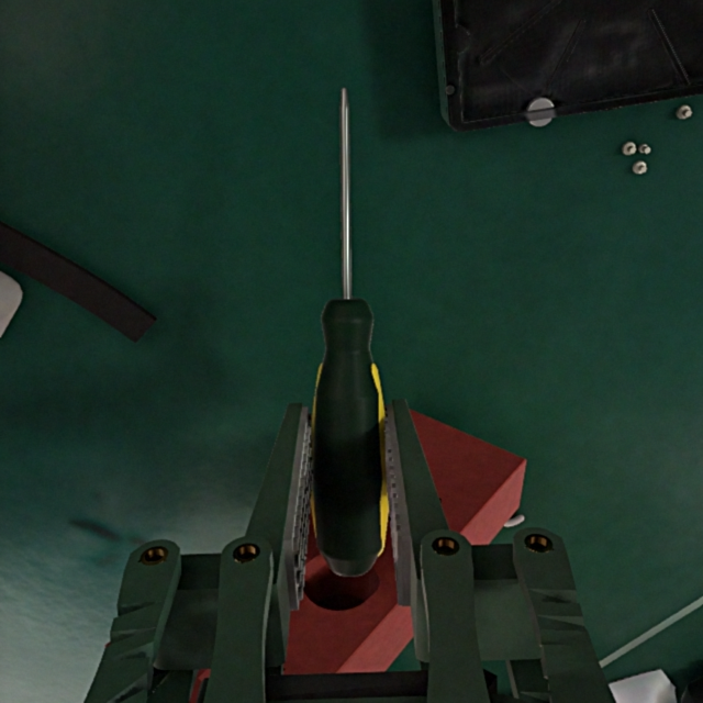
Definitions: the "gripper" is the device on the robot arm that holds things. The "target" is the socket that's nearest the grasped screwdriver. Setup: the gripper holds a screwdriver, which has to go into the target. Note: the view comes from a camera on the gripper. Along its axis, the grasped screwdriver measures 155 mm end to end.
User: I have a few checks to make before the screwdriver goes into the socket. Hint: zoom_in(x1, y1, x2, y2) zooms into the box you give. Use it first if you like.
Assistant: zoom_in(180, 310, 540, 670)
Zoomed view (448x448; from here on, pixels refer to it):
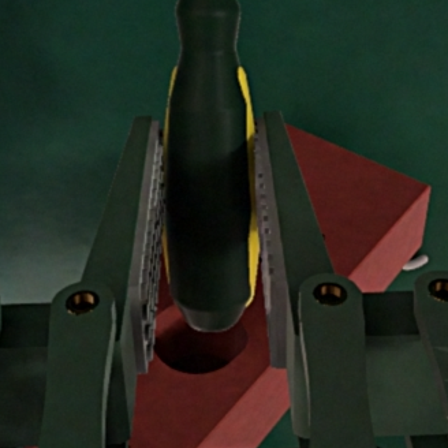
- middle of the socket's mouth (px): (197,334)
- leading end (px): (211,322)
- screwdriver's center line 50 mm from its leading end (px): (210,148)
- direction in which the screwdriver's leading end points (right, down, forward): [0.01, 0.98, 0.19]
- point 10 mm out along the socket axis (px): (196,308)
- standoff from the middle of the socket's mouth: 2.4 mm
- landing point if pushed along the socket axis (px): (211,329)
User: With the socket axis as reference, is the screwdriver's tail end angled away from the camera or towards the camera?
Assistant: away
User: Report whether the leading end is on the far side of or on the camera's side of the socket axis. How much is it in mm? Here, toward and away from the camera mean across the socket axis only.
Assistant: far side, 1.7 mm
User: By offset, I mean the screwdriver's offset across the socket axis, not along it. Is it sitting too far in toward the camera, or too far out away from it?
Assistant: Too far out away from it
